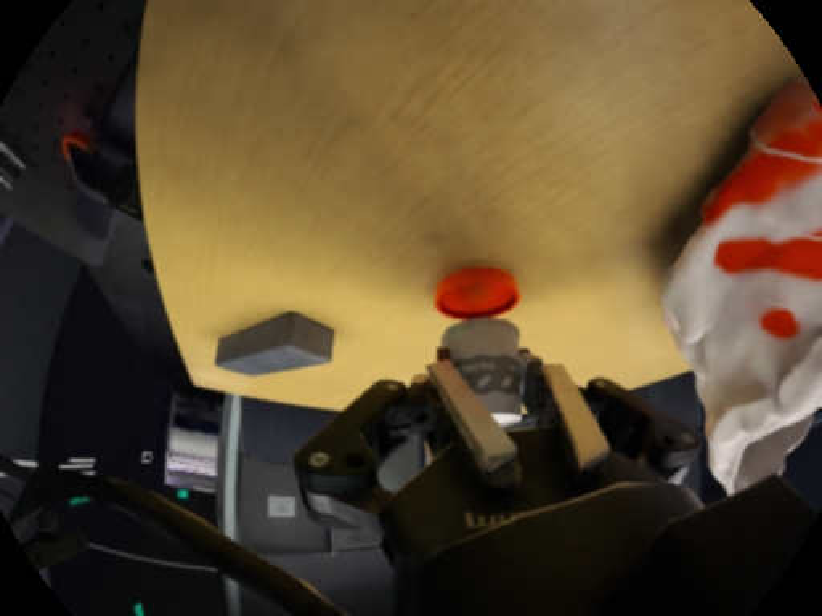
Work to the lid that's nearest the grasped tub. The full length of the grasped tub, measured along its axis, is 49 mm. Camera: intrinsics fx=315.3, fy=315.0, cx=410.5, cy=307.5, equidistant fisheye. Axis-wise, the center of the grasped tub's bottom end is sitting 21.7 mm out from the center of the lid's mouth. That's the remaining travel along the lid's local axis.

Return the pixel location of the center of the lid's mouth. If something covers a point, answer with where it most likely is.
[477, 303]

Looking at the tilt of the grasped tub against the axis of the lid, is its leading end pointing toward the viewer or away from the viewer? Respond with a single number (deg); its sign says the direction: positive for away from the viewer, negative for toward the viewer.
7

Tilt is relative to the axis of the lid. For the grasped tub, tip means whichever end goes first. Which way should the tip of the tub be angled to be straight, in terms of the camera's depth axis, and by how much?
Toward the camera, 7°

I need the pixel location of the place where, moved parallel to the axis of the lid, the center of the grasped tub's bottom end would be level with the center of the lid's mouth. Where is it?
[477, 303]

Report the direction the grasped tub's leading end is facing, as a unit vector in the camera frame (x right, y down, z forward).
[0.02, -0.84, 0.54]

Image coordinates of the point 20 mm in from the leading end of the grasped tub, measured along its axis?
[483, 369]

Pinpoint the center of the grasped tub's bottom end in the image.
[480, 337]
